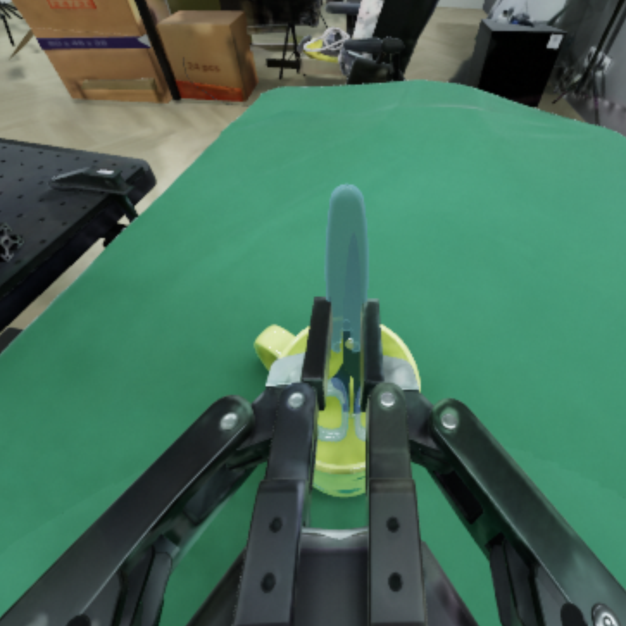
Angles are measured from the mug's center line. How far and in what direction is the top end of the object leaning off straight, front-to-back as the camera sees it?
4° toward the camera

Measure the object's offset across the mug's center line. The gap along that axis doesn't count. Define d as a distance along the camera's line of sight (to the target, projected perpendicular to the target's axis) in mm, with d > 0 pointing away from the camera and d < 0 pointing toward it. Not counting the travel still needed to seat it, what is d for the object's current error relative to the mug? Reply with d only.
8

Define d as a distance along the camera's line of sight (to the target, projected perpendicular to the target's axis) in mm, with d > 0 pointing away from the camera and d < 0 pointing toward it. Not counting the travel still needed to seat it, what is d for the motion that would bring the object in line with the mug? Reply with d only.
-8

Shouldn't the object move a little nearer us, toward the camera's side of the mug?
Yes
